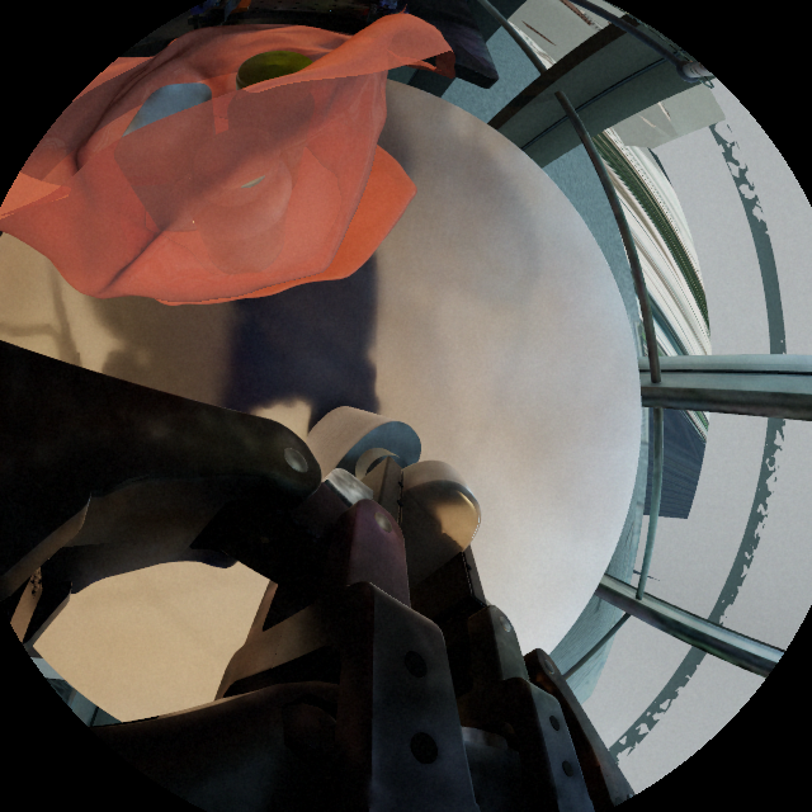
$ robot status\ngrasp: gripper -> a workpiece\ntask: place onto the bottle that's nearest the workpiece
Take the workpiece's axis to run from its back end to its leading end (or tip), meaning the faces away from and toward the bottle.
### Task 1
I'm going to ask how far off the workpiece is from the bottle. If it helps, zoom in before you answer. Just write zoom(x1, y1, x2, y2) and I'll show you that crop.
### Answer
zoom(280, 420, 500, 640)
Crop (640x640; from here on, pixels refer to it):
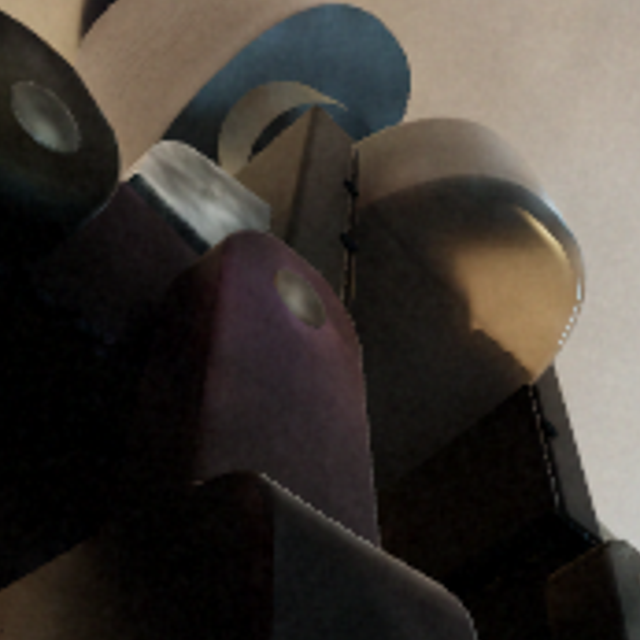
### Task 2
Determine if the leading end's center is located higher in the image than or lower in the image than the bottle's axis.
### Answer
Lower
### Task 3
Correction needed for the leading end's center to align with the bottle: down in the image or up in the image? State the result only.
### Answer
Up
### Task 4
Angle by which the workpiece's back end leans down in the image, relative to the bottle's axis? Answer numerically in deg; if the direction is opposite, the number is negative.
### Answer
+1.2
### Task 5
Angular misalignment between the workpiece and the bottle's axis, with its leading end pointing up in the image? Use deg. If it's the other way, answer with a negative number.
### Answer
+1.2
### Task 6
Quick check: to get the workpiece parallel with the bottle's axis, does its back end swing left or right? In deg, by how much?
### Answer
22.0° right
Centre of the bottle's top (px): (314,171)
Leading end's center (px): (366,277)
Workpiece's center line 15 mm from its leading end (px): (371,339)
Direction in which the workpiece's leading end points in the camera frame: [-0.03, -0.09, 1.00]
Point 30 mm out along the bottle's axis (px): (423,255)
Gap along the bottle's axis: 13.8 mm
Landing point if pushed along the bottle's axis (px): (323,237)
